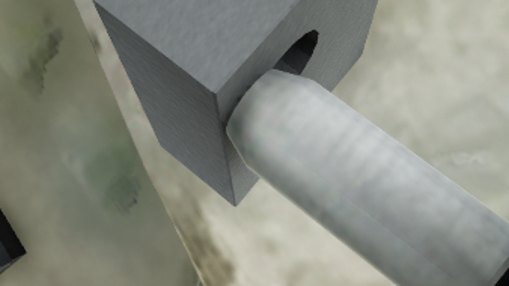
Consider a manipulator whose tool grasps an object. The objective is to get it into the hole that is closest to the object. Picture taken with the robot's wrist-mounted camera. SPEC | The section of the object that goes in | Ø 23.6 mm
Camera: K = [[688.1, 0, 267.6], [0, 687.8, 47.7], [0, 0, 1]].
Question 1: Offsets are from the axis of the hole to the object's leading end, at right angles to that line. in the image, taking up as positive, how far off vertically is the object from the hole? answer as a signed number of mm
-8.6 mm

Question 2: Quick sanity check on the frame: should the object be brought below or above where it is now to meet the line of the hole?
Above

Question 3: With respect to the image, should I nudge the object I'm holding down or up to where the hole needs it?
up

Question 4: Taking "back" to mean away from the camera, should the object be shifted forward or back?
back
